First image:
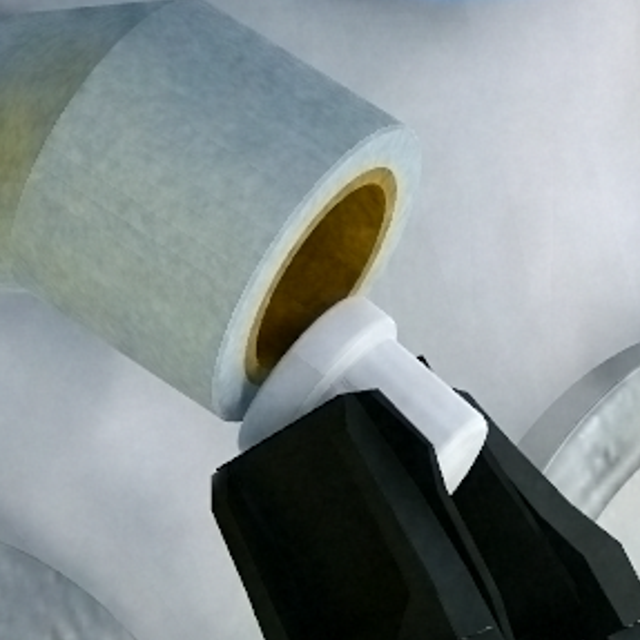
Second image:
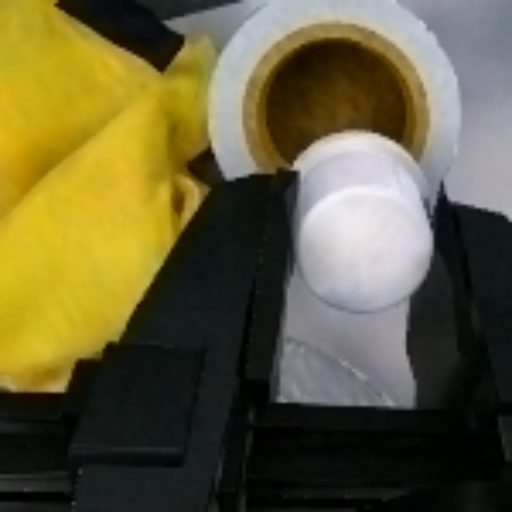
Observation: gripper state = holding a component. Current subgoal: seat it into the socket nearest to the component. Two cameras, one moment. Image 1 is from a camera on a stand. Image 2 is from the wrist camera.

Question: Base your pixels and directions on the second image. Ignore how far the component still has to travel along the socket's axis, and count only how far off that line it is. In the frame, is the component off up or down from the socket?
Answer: down
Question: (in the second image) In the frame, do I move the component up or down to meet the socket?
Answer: up
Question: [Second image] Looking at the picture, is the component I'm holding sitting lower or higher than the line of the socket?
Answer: lower
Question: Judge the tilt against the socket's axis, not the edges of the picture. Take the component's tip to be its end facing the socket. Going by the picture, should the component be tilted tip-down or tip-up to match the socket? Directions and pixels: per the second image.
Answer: tip-down
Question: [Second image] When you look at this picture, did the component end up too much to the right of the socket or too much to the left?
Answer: right
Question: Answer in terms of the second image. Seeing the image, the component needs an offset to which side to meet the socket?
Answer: The left
